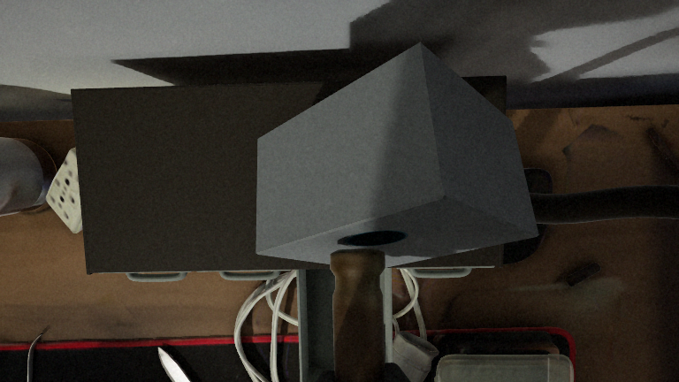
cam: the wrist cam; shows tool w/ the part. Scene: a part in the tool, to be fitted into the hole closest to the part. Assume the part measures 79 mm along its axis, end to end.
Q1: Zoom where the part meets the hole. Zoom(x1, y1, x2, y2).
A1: zoom(230, 152, 460, 382)
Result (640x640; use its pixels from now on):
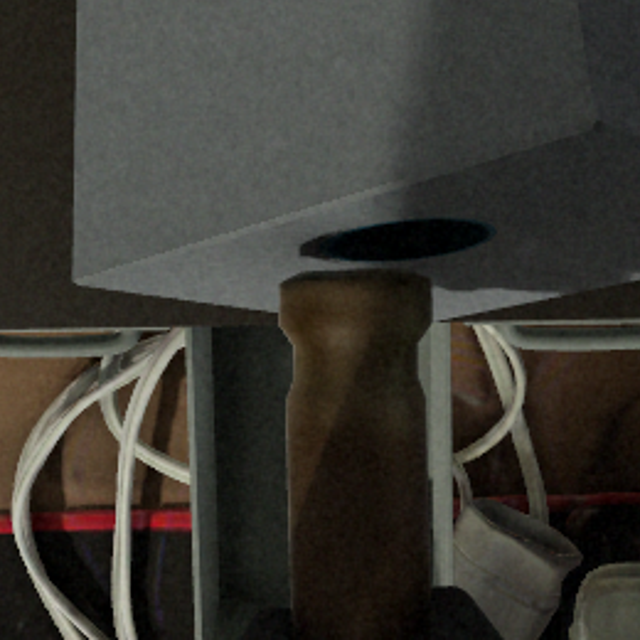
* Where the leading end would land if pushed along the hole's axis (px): x=352, y=239

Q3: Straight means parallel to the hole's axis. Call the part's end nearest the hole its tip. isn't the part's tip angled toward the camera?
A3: yes

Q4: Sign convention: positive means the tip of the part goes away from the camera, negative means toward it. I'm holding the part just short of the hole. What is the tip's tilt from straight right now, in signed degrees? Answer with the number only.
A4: -11
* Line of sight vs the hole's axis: 76°
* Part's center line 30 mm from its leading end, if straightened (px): x=379, y=609
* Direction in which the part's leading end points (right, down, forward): [-0.05, -0.98, 0.17]

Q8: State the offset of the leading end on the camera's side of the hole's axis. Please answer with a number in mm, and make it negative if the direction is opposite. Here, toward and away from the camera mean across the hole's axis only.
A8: 2.3

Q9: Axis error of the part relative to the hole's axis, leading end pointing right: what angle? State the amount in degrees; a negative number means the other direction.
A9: 1

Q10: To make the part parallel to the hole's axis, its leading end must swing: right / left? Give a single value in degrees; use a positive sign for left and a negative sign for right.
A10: 1
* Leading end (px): x=354, y=269
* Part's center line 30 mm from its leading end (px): x=372, y=599
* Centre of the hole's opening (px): x=407, y=241
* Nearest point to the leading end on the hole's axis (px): x=409, y=270
